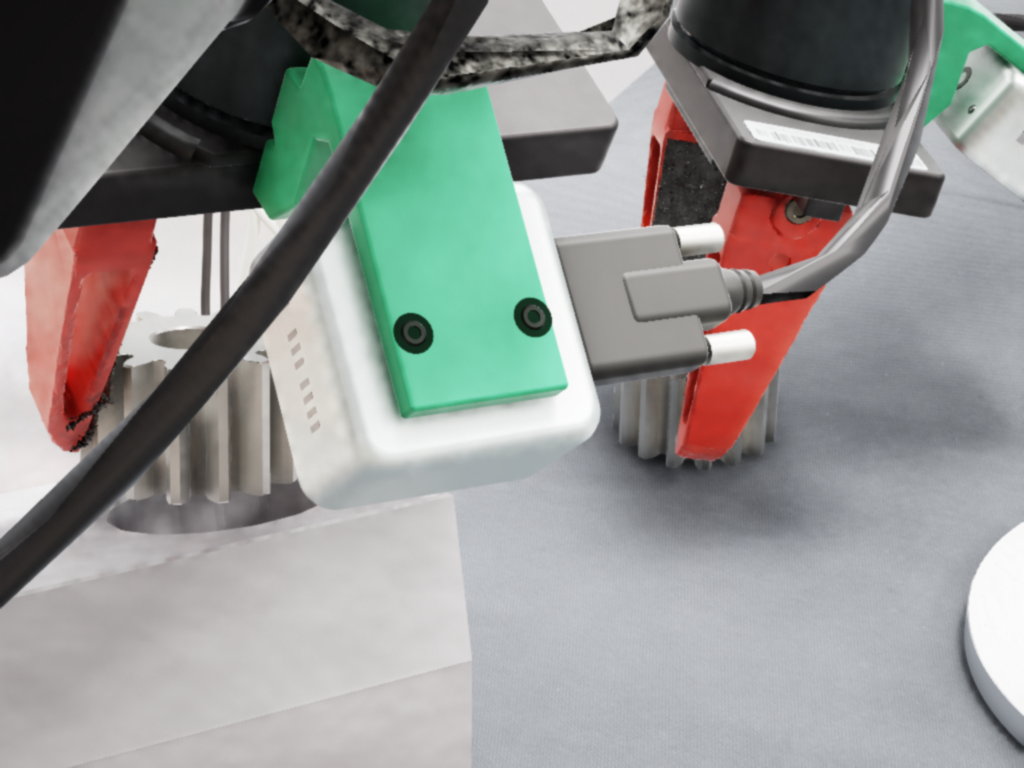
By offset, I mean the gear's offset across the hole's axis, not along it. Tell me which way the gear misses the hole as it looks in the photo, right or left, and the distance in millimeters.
Left, 4 millimeters

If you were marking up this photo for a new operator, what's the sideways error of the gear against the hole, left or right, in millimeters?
Left, 4 mm

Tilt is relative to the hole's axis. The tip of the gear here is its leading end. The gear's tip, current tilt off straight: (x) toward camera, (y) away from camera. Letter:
y

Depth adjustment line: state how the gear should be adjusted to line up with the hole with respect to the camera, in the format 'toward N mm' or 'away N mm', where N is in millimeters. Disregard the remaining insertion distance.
toward 6 mm

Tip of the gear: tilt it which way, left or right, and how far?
6° to the right
